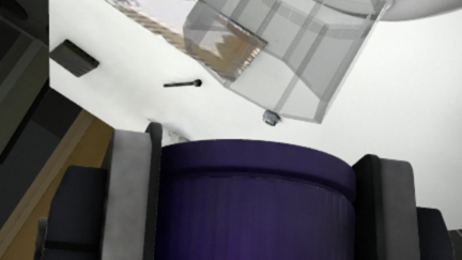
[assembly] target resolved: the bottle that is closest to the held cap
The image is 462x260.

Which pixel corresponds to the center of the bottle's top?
(252, 75)
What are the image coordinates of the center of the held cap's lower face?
(246, 170)
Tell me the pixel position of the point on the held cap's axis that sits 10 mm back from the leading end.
(243, 238)
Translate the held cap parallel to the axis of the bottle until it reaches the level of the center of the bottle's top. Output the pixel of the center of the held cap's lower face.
(290, 95)
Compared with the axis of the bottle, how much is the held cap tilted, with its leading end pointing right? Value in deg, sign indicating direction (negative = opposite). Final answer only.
-27
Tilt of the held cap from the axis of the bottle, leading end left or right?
Left
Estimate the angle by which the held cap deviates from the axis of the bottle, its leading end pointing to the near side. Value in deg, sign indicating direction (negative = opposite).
-5
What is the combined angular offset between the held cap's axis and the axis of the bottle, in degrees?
27°
